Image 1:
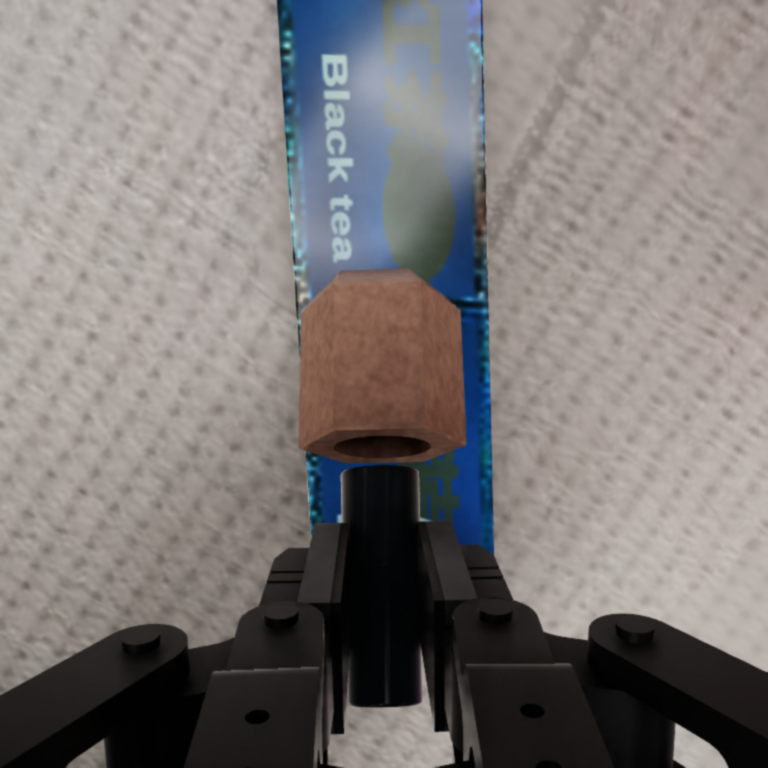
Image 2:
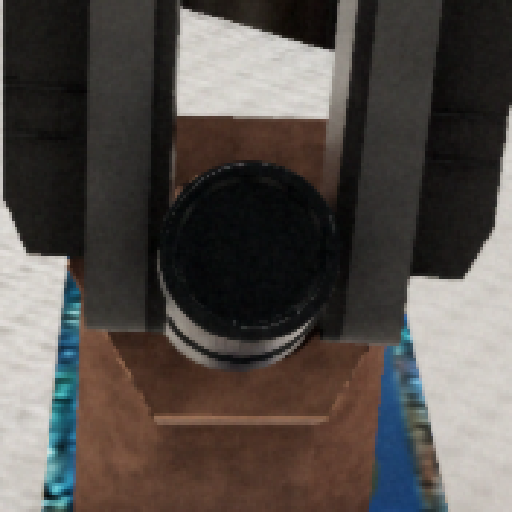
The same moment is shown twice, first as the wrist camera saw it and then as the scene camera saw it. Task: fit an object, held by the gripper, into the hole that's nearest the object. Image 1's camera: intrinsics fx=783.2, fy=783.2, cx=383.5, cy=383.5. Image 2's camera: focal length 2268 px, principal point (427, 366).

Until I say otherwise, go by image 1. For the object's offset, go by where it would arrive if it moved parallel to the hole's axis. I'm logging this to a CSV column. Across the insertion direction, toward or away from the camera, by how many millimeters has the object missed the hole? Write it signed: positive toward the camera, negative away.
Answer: -3

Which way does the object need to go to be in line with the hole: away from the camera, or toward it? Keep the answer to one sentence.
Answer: It needs to go toward the camera.
